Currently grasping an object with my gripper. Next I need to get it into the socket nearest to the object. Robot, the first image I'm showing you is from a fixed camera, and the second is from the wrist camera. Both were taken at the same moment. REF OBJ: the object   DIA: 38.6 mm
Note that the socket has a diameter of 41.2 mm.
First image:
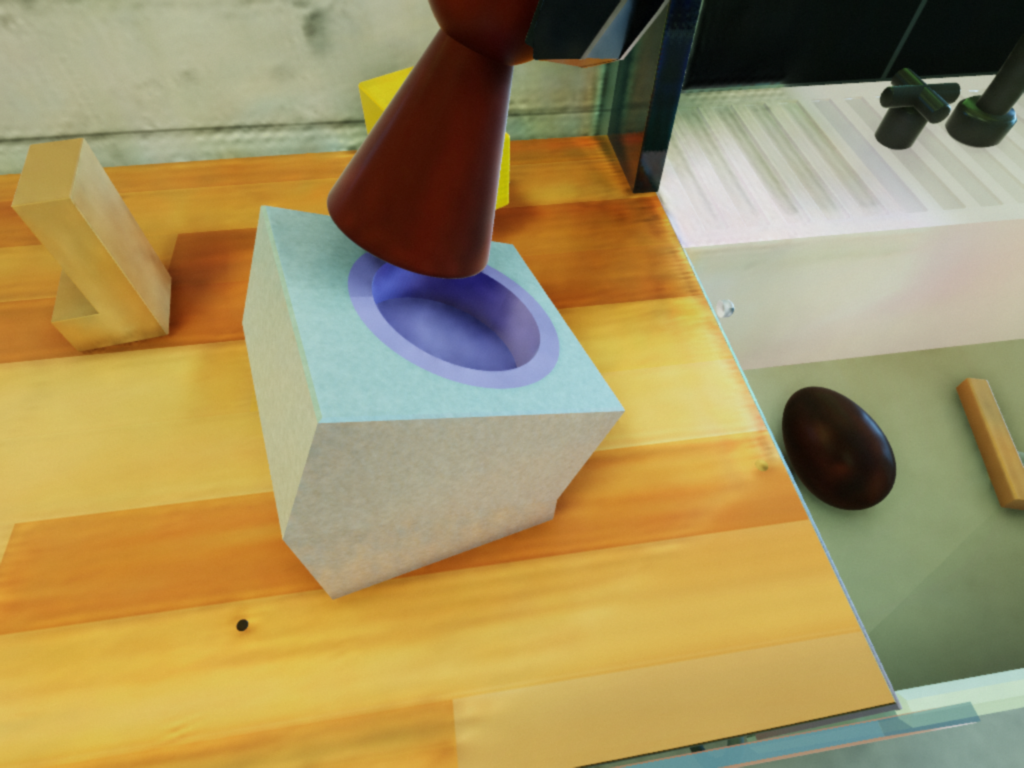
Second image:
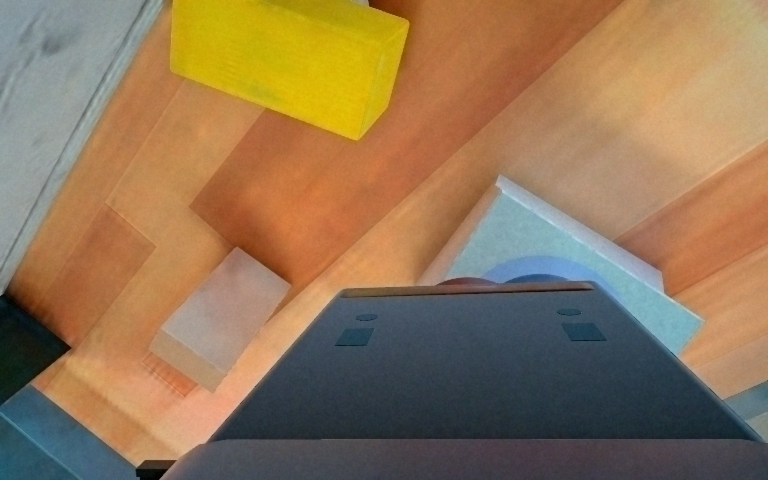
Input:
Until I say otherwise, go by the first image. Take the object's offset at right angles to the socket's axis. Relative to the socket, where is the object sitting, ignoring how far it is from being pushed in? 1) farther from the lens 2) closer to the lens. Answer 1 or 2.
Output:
1

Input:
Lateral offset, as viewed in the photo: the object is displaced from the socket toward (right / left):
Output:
Left

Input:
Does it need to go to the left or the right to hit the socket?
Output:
right

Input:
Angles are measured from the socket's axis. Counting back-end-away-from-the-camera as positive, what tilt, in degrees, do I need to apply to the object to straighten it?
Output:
-2 degrees

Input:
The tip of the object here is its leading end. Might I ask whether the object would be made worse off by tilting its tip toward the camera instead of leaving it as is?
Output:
Yes

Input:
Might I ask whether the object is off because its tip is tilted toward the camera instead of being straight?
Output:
Yes
